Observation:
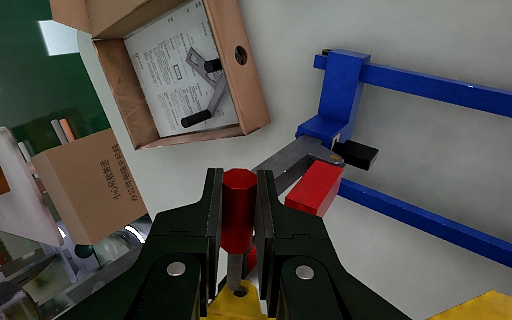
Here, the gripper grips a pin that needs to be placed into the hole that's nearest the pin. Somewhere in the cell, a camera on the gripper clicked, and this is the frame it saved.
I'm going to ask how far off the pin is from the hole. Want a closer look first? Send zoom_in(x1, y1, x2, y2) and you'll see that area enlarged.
zoom_in(160, 210, 270, 320)
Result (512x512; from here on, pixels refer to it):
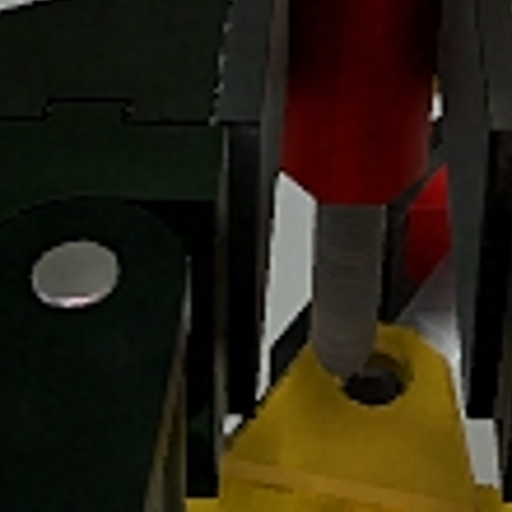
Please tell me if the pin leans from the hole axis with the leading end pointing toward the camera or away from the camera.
Away
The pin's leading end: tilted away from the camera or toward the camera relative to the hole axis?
Away
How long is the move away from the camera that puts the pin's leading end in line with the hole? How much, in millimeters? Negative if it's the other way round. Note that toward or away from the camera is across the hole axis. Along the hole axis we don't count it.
7.5
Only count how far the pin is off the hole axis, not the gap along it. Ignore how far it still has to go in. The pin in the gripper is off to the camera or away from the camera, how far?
To the camera, 7.5 mm.
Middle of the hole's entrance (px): (373, 374)
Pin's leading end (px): (342, 355)
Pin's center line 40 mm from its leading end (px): (360, 20)
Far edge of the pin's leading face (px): (344, 331)
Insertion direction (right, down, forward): [-0.08, 0.87, 0.48]
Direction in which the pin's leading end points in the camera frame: [-0.07, 0.85, 0.53]
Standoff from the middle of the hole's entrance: 11.3 mm
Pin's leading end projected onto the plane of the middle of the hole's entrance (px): (336, 437)
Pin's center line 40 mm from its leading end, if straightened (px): (368, 4)
